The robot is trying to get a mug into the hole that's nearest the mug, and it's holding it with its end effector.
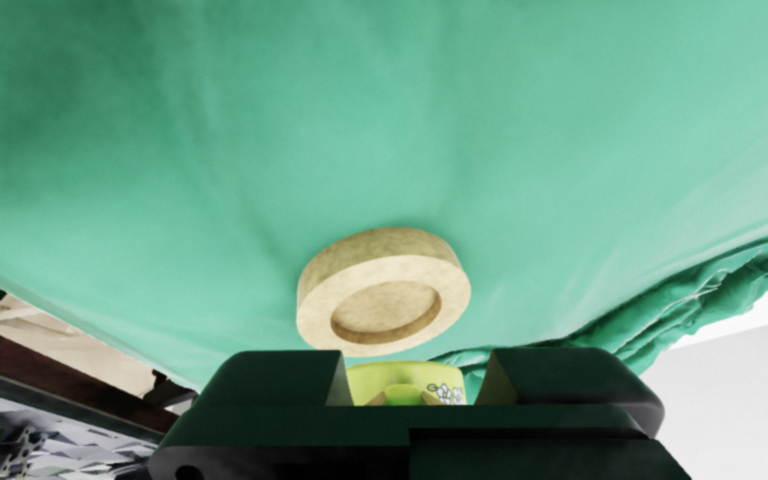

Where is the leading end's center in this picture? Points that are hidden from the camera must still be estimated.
[400, 371]
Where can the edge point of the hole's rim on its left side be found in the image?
[331, 329]
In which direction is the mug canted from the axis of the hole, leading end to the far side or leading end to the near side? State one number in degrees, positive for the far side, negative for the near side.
-11
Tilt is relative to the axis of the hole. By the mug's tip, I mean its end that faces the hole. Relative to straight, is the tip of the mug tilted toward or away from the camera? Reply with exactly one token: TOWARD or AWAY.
TOWARD
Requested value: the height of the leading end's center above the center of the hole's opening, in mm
42.2
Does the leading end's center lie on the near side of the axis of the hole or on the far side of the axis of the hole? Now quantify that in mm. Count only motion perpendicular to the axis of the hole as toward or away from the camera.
4.4 mm to the far side
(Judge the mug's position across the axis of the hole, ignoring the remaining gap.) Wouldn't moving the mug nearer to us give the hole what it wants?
Yes
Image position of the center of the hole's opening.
[387, 316]
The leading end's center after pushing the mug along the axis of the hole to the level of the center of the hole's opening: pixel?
[388, 319]
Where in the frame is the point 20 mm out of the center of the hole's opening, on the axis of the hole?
[392, 339]
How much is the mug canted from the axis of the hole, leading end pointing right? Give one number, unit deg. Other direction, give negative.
12
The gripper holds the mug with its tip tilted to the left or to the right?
The tip is tilted to the right.
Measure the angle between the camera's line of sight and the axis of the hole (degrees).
60
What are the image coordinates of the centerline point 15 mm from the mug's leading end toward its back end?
[401, 396]
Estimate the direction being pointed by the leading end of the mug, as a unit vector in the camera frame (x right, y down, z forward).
[0.00, -0.83, 0.56]
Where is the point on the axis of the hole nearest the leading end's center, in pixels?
[399, 369]
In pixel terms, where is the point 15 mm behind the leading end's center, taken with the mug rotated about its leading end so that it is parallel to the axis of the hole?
[405, 394]
